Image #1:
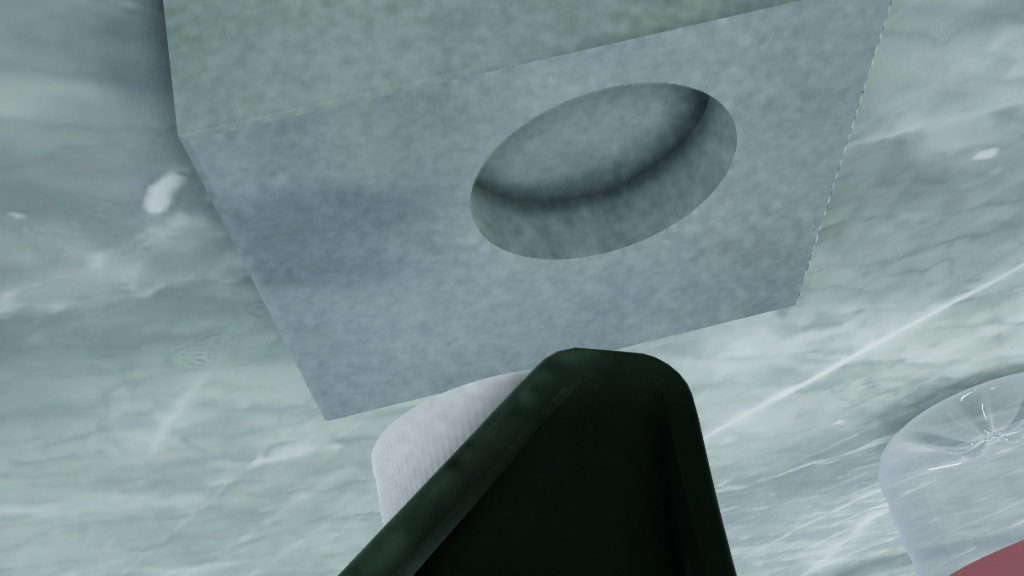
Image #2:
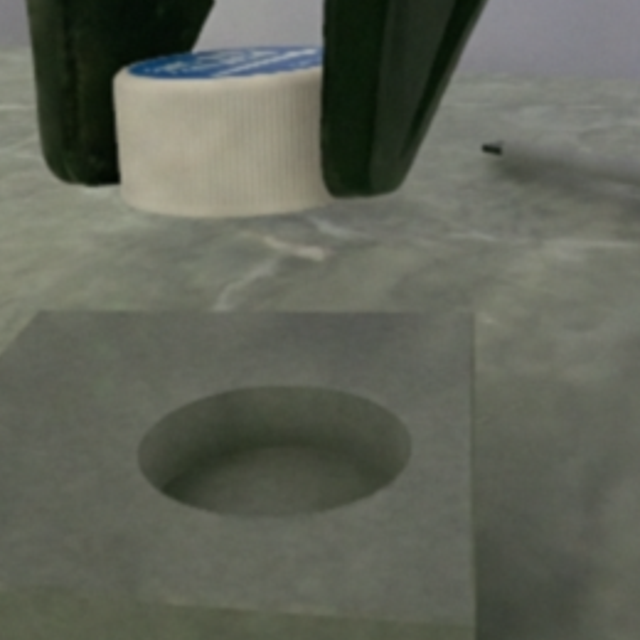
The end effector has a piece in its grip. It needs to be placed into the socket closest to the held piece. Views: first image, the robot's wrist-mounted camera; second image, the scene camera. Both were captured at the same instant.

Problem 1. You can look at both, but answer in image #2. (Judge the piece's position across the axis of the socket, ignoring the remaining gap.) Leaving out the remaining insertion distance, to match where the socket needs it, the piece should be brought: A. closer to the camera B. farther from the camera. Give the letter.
A
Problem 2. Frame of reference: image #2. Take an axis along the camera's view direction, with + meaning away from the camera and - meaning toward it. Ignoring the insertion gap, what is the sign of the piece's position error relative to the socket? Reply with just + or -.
+
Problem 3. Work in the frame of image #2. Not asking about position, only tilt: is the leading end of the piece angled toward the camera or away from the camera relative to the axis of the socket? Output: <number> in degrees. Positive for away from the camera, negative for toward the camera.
-2
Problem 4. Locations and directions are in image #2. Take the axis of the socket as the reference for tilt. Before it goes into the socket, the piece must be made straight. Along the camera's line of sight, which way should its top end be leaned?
Toward the camera
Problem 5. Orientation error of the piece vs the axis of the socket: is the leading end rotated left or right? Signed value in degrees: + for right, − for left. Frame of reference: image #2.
-1
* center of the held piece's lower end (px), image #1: (514, 436)
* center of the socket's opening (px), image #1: (604, 179)
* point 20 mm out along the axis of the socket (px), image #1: (658, 328)
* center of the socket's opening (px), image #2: (272, 444)
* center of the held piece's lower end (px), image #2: (244, 186)
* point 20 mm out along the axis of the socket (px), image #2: (262, 281)
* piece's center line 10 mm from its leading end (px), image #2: (239, 102)
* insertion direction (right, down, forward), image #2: [0.10, 0.92, 0.39]
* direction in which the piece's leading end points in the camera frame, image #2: [0.08, 0.93, 0.35]
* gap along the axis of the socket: 25.8 mm
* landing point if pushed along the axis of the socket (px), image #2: (256, 379)
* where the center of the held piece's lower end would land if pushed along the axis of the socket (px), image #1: (461, 237)
